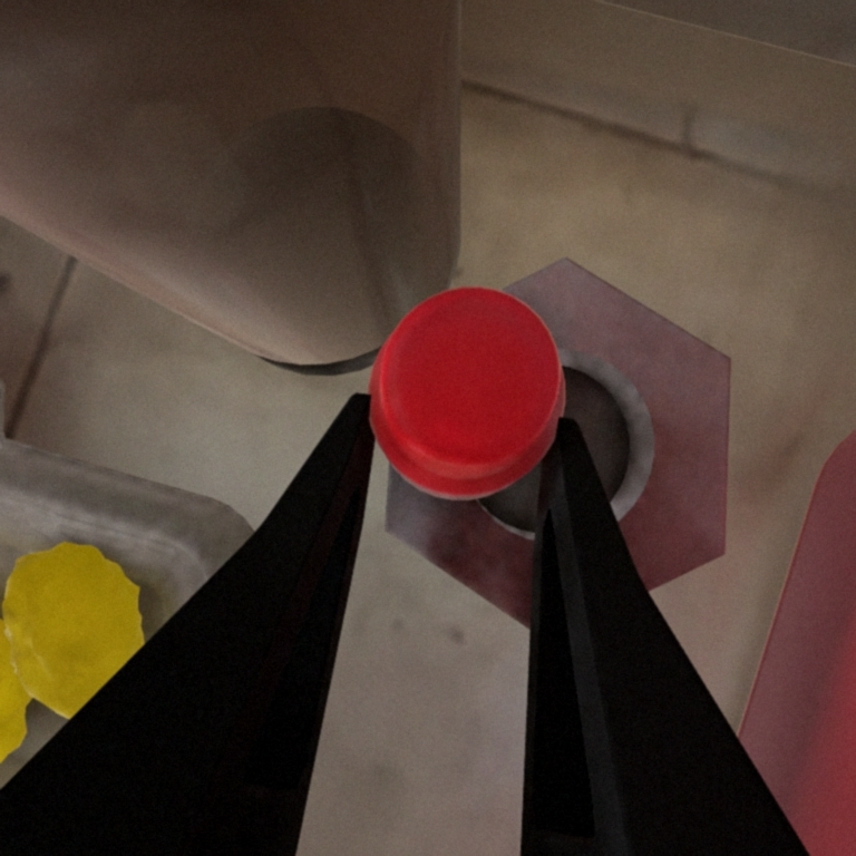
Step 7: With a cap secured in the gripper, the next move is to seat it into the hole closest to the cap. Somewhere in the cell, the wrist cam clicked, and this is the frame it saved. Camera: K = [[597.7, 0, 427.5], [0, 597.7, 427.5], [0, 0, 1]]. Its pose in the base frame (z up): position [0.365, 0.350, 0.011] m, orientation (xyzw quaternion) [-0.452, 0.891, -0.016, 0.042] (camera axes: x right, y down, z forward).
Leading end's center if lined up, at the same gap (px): (564, 443)

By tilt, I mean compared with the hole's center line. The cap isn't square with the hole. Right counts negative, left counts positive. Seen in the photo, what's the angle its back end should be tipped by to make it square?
2°

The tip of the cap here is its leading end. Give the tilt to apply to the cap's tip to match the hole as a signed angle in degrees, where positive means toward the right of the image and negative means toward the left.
+2°

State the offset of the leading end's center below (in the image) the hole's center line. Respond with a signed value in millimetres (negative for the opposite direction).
-6

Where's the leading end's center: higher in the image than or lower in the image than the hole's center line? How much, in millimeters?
6 mm higher

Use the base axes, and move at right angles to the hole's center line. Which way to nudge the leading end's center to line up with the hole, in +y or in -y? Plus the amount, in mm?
12 mm -y
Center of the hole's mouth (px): (556, 445)

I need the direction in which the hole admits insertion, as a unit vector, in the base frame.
[0.00, 0.00, -1.00]

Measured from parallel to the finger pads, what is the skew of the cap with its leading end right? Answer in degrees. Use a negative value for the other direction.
0

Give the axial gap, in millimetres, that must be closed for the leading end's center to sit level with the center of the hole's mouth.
Unclear from nearly end-on: probably 1 to 14 mm. A side view would help.
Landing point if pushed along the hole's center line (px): (462, 415)
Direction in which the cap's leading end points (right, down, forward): [0.03, 0.17, 0.99]
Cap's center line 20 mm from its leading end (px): (465, 387)

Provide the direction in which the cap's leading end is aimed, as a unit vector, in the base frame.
[-0.06, 0.09, -0.99]

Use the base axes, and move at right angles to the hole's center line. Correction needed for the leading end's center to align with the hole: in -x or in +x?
-x

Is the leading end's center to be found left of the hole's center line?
Yes

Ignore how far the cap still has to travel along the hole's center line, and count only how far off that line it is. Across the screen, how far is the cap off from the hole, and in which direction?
20 mm to the left
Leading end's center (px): (462, 411)

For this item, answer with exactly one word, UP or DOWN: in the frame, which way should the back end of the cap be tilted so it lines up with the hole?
DOWN

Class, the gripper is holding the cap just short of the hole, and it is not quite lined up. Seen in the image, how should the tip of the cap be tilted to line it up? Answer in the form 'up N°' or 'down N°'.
up 6°
